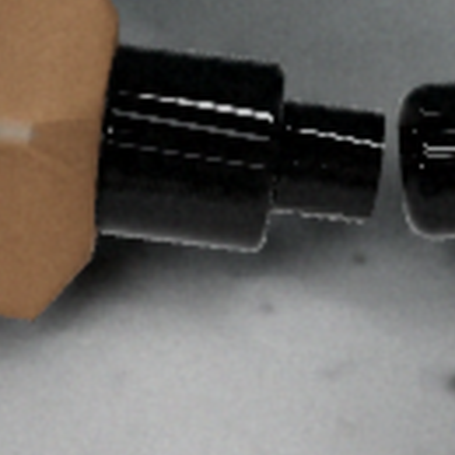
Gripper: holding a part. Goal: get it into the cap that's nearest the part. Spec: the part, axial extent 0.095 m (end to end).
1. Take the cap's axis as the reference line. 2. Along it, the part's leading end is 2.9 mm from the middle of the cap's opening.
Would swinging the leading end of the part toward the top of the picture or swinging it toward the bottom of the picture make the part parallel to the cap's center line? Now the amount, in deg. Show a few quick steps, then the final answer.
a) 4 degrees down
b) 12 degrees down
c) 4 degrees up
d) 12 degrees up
Leading end at (374, 167)
30 mm back along its center line: (75, 131)
If it were straight, that would be at (85, 191)
The difference has a component of 59.7 px toward the top of the picture
At about 9.76 px/mm, that's 59.7 / 9.76 = 6.1 mm
Its back end leans asin(6.1 / 30) = 12° that way, so its leading end points toward the bottom of the picture
So: d

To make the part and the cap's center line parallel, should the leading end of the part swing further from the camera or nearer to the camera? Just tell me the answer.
Nearer
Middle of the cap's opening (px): (403, 163)
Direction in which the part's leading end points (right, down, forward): [0.99, 0.12, -0.04]
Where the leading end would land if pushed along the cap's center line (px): (404, 164)
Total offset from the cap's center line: 3.0 mm
